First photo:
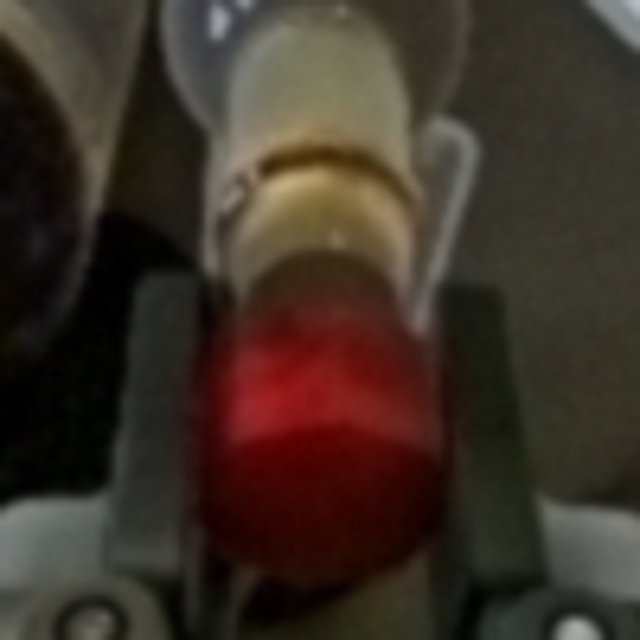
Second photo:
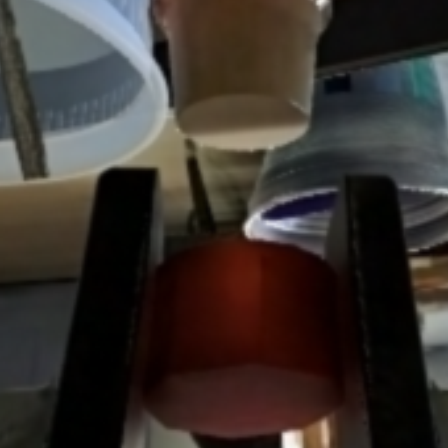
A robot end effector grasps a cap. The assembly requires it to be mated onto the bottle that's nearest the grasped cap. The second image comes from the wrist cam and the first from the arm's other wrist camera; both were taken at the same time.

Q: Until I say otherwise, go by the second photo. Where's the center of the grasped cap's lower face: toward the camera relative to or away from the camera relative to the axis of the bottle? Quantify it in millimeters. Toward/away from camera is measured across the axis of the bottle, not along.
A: Away, 4.7 mm

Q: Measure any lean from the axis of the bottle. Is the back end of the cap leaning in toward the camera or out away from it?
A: toward
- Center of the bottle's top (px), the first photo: (320, 318)
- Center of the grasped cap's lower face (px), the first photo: (321, 391)
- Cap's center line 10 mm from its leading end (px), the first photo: (322, 471)
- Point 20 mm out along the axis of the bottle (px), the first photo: (323, 424)
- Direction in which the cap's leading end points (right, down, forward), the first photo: [0.01, -0.71, 0.70]
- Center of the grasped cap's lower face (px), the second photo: (243, 287)
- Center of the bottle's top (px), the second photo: (243, 124)
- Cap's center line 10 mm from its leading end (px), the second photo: (243, 365)
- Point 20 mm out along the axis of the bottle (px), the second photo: (241, 271)
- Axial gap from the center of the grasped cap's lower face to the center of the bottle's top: 20.9 mm
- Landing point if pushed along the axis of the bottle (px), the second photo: (245, 139)
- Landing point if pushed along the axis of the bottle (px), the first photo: (318, 282)

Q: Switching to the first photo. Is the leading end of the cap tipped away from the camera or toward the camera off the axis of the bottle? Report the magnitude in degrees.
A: Toward, 13 degrees
